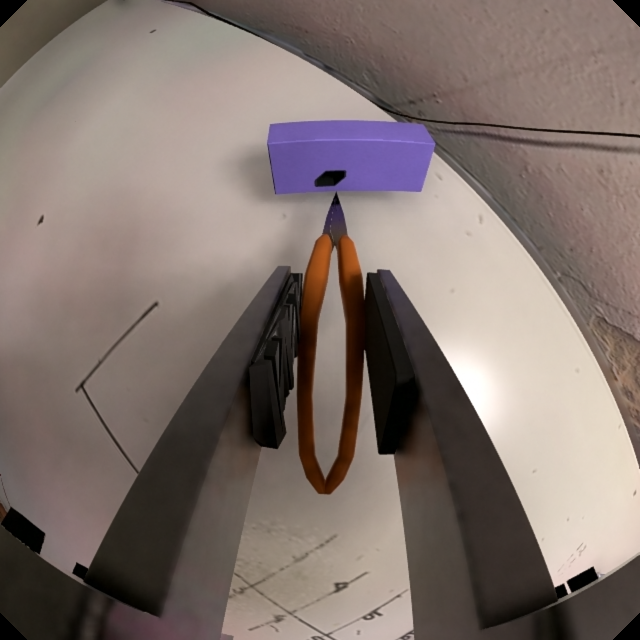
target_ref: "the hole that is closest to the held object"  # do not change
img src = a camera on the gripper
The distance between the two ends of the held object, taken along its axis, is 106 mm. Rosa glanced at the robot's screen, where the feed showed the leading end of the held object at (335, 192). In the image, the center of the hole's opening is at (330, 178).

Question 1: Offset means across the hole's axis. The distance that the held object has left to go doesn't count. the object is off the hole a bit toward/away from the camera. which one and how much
away, 6.0 mm
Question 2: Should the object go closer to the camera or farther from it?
Closer
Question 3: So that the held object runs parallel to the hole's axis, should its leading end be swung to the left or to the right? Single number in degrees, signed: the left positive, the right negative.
6
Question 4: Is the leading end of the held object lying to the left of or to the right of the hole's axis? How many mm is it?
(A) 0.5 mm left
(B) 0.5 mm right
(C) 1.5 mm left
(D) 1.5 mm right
D
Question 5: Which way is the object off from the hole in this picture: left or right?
right
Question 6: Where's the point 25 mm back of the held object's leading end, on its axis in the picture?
(334, 237)
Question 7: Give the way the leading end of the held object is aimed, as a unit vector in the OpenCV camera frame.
[0.05, -0.90, 0.43]
